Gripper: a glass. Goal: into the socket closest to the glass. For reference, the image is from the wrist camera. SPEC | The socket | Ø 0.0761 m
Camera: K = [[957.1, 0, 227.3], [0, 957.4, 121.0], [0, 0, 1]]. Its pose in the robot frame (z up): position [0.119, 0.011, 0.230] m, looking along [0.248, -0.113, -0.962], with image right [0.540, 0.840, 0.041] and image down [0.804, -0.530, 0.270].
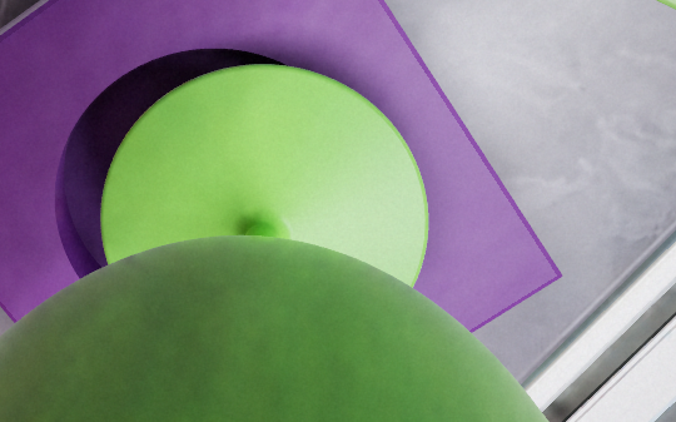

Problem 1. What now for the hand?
Tilt the glass's tail end 5 deg right and 3 deg away from the camera, pivoting on its leading end. Move the glass 10.9 mm left and 2.4 mm towards the camera. Then slide it straight in.

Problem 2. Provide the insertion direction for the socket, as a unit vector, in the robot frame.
[0.00, 0.00, -1.00]

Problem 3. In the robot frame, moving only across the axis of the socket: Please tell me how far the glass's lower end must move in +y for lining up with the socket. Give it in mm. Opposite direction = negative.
-8.8

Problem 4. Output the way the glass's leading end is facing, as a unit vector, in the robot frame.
[0.08, 0.07, -0.99]

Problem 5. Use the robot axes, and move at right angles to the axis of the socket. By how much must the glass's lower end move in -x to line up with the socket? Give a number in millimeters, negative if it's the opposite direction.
6.7

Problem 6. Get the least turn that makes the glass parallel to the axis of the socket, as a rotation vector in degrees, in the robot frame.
[-4, 5, 0]

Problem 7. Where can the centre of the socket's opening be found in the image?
(213,203)

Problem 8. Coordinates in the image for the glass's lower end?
(262,224)

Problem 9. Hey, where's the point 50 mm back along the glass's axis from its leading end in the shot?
(256,319)

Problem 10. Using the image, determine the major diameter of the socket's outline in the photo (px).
316 px

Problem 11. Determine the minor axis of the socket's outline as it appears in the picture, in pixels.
295 px

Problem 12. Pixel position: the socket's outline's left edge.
(57,225)

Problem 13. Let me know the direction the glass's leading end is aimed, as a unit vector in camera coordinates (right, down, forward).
[0.06, -0.24, 0.97]

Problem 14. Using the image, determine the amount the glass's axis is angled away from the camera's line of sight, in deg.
20 deg

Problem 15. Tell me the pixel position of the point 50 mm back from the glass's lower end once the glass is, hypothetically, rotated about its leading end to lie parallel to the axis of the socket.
(284,328)

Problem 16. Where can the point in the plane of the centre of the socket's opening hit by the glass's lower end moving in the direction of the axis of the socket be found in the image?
(259,206)

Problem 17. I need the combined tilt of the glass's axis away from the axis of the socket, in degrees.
6 deg
